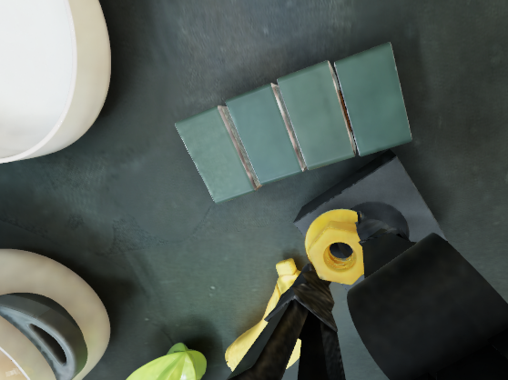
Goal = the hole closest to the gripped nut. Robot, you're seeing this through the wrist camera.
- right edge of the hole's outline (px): (409, 235)
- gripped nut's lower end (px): (342, 245)
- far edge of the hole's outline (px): (372, 267)
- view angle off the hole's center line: 26°
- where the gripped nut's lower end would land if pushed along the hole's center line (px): (343, 233)
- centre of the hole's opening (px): (372, 235)
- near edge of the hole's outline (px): (372, 201)
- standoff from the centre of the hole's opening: 12.5 mm

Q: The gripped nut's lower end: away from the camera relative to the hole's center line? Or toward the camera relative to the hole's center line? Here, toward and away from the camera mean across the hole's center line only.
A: toward

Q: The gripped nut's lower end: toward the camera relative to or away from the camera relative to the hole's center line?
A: toward
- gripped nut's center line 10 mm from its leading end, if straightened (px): (341, 256)

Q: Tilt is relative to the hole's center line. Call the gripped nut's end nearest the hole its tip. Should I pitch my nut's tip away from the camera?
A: No.

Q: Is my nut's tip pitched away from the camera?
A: Yes.
